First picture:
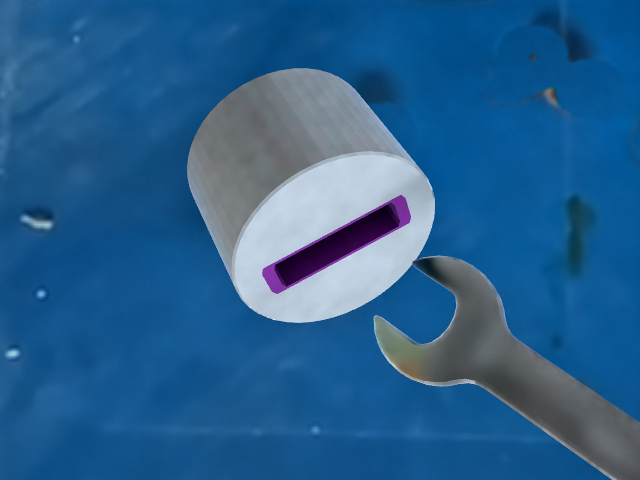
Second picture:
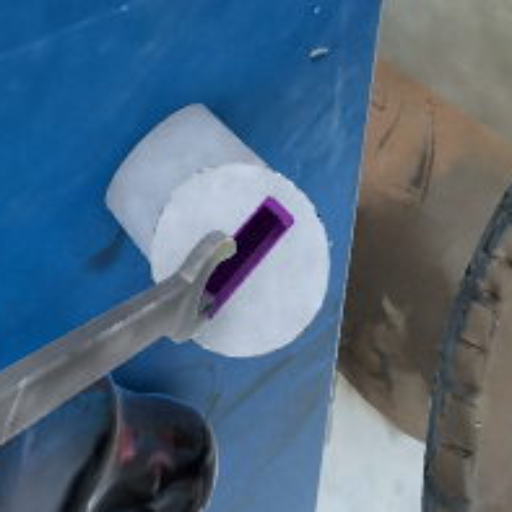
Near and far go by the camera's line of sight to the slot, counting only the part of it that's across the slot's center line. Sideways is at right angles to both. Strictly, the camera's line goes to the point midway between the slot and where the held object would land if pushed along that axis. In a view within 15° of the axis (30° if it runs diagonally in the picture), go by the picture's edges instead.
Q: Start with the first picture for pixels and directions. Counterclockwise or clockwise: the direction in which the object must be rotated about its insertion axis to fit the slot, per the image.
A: clockwise

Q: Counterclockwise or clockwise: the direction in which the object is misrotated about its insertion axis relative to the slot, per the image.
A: counterclockwise

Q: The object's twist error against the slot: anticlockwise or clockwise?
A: The twist error is anticlockwise.

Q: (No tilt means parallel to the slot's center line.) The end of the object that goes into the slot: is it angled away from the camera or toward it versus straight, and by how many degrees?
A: Toward the camera, 16°

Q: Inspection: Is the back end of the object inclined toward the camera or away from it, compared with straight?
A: The back end is inclined 16° away from the camera.

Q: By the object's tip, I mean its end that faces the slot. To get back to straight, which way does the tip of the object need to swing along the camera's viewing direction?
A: Away from the camera

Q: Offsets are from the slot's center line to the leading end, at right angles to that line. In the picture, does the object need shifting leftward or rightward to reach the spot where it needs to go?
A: It needs shifting leftward.

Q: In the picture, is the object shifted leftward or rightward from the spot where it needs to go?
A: It's shifted rightward.

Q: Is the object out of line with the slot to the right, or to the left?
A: right

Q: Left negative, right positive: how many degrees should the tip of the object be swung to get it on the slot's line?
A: 21°

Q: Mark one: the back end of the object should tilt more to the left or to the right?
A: left

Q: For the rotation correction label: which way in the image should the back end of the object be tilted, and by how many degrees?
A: Left, 21°

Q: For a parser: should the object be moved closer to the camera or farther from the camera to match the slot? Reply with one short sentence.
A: It should be moved closer to the camera.

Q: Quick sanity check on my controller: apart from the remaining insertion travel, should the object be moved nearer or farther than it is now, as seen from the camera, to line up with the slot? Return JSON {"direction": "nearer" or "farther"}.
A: {"direction": "nearer"}

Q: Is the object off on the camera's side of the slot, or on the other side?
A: the other side
